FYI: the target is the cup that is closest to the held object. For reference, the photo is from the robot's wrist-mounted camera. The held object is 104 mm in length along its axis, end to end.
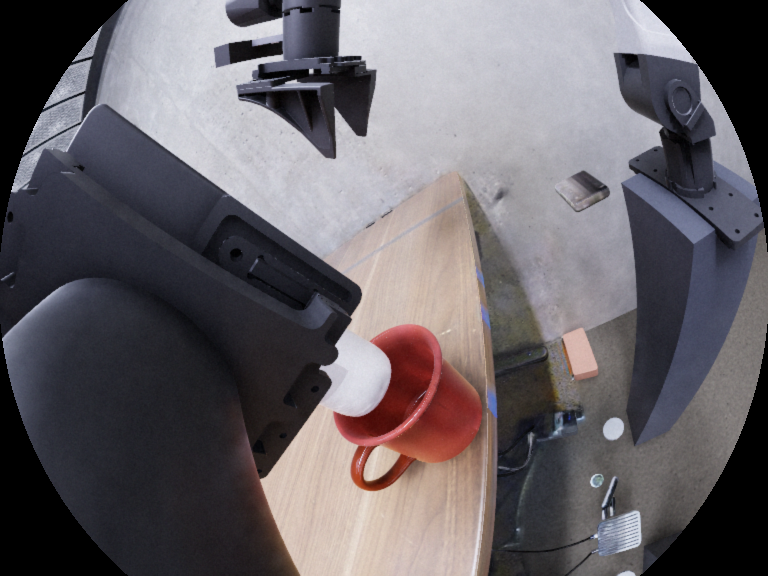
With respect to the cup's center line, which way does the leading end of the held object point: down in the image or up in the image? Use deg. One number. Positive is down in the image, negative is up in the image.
-7
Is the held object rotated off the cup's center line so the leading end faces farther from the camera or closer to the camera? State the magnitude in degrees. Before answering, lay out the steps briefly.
If it were straight, the held object would be seen about 54° from end-on
It's seen about 59° from end-on
Its rear end leans 59 - 54 = 5° farther from the camera, so its leading end points closer to the camera
Final answer: closer, 5 deg
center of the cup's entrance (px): (379, 378)
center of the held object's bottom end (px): (371, 386)
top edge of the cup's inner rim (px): (414, 327)
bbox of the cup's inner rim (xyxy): [335, 327, 433, 439]
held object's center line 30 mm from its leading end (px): (333, 366)
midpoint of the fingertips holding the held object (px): (242, 308)
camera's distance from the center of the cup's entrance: 18.2 cm
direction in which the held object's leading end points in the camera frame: [0.75, 0.55, 0.37]
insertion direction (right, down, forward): [0.64, 0.64, 0.42]
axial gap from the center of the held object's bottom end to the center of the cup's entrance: 3.8 mm
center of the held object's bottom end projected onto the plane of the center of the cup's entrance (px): (375, 388)
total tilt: 9 deg
